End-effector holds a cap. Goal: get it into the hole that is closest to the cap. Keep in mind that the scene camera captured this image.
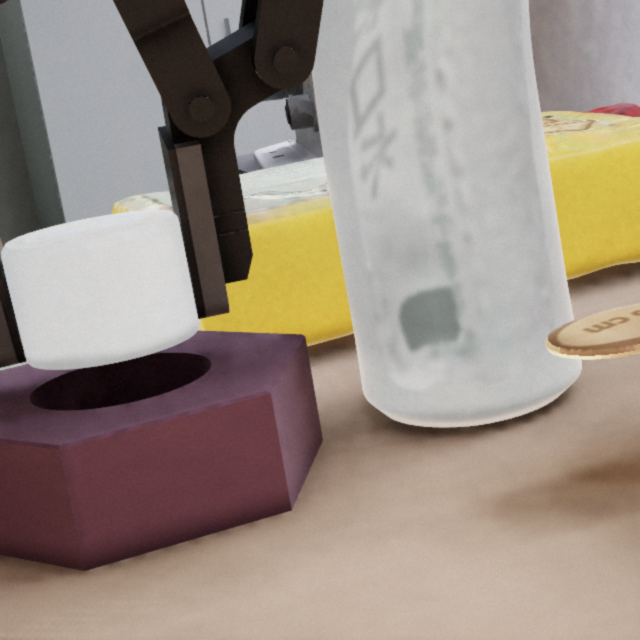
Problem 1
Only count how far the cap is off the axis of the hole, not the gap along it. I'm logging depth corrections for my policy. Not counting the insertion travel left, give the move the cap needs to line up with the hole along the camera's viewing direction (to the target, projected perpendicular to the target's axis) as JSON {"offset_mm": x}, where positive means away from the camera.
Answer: {"offset_mm": -2}
